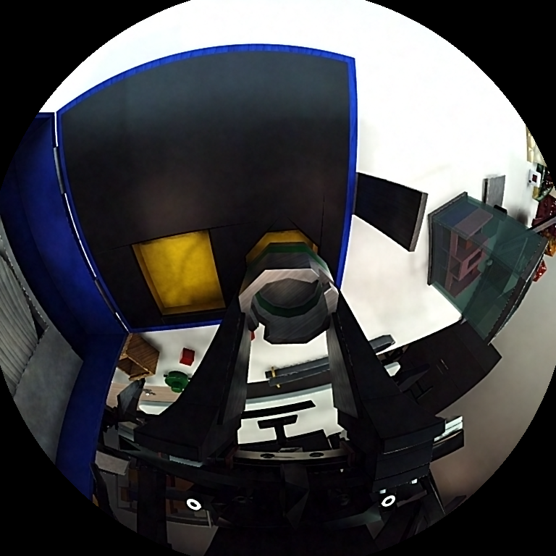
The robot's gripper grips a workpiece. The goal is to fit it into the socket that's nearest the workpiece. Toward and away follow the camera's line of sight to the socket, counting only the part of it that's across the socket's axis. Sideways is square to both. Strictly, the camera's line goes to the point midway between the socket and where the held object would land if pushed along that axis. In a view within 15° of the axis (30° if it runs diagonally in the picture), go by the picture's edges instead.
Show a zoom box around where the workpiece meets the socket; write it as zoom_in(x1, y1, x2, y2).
zoom_in(160, 170, 320, 330)
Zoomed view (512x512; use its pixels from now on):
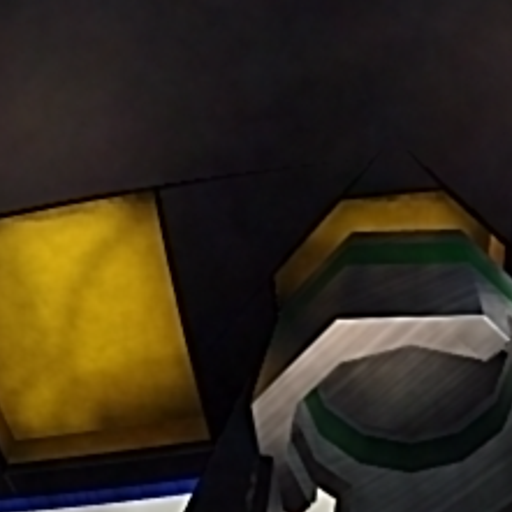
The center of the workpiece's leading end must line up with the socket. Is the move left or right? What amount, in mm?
0 mm
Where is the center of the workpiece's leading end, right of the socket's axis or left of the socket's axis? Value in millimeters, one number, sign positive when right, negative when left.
0
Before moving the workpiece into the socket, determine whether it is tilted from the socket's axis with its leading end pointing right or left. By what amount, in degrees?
10 degrees right
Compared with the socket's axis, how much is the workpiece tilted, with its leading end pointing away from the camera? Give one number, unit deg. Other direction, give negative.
+9
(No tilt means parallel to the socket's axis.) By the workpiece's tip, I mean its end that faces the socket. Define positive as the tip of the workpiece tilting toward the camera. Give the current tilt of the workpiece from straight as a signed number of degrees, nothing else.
-9
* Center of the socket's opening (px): (395, 306)
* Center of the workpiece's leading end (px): (408, 343)
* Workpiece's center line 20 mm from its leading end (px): (411, 412)
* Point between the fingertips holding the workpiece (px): (409, 380)
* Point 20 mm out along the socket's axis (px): (422, 369)
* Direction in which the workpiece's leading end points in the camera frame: [0.03, -0.50, 0.87]
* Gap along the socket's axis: 12 mm
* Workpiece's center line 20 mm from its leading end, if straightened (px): (440, 419)
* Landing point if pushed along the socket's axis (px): (394, 308)
